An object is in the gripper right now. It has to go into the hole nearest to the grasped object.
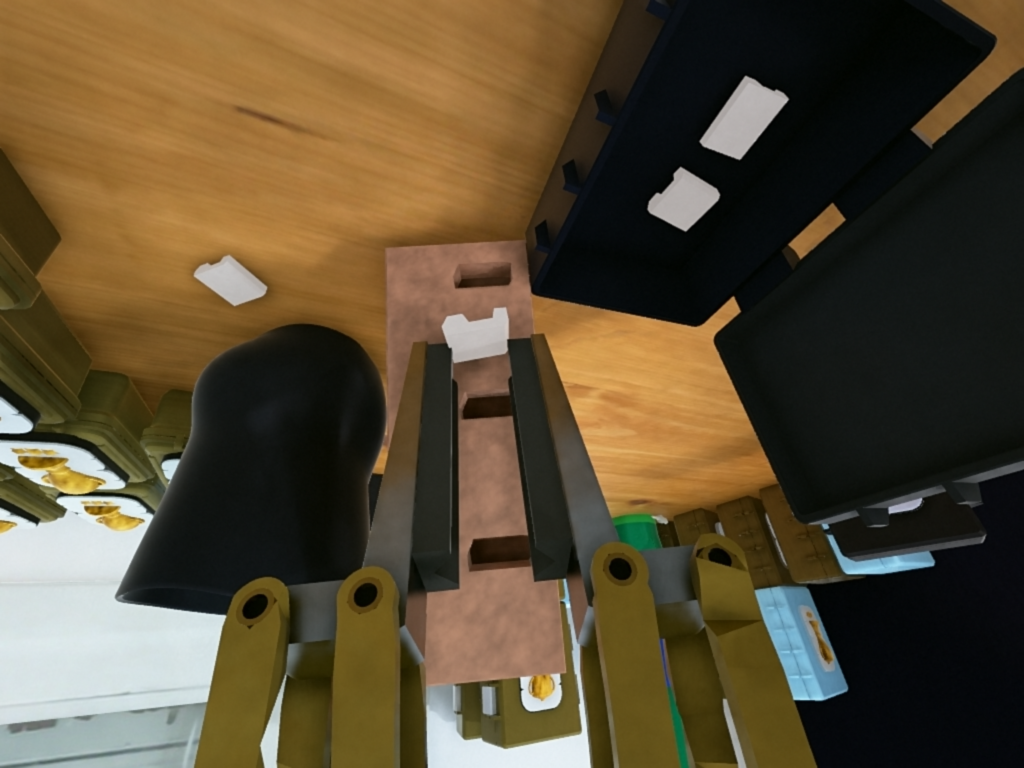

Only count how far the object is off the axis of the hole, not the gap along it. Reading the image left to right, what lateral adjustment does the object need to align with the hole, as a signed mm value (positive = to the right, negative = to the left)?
+3.5 mm

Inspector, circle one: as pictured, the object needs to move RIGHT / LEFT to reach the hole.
Right

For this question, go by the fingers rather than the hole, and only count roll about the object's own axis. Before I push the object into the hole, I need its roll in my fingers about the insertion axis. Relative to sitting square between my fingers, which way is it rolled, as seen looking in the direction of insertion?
Counterclockwise

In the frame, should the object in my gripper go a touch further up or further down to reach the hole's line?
down

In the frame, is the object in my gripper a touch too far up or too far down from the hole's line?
up

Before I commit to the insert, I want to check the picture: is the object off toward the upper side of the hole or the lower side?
It's off toward the upper side in the picture.

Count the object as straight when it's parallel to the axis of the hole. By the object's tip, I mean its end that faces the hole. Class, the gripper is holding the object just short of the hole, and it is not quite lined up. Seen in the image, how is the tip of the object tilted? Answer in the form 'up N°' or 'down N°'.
down 5°

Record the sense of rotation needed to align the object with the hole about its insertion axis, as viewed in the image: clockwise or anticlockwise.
clockwise

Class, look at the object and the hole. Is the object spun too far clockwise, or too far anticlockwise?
anticlockwise
